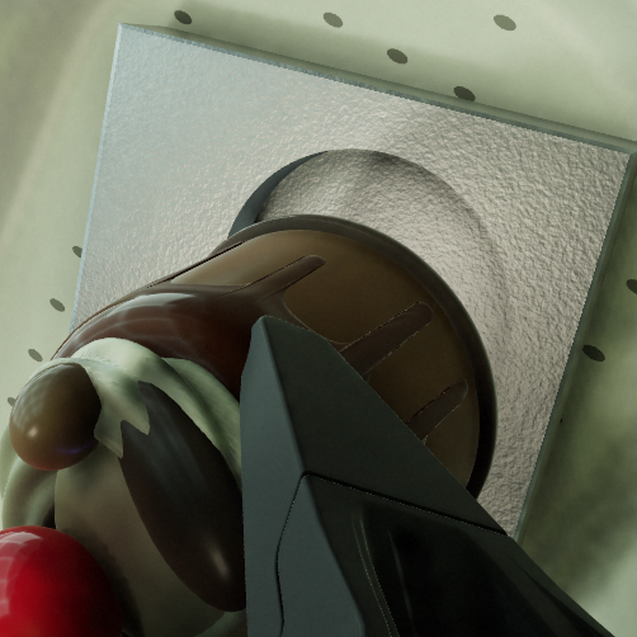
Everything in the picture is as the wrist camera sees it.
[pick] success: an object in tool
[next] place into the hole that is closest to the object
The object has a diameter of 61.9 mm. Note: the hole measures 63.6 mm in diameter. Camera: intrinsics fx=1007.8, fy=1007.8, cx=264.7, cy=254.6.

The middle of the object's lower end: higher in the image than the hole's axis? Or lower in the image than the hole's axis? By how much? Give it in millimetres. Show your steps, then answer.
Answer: Leading end at (326, 389), hole at (355, 304)
Gap along the axis ≈ 34.6 mm
Pushed straight in, it lands at (388, 341)
Its miss has a component of 33.8 px down in the image
Scale that way ≈ 4.76 px/mm
Offset = 33.8 / 4.76 = 7.1 mm
Answer: 7.1 mm lower
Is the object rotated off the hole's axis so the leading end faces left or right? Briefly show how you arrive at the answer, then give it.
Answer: Leading end at (326, 389)
50 mm back along its center line: (151, 510)
If it were straight, that would be at (184, 498)
The difference has a component of 35.4 px left
At about 6.82 px/mm, that's 35.4 / 6.82 = 5.2 mm
Its back end leans asin(5.2 / 50) = 6° that way, so its leading end points right
Answer: right
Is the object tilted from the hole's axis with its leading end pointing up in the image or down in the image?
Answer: up
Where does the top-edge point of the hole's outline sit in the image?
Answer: (357, 147)
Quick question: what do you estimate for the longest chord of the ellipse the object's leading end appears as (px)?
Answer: 365
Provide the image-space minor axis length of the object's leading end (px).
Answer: 297
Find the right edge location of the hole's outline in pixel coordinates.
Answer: (512, 319)
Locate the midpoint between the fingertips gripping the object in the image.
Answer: (186, 444)
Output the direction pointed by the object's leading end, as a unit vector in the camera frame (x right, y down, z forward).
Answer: [0.51, -0.21, 0.83]
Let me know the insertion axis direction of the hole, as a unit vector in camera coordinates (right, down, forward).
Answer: [0.42, -0.16, 0.89]
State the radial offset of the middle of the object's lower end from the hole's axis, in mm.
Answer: 10.1
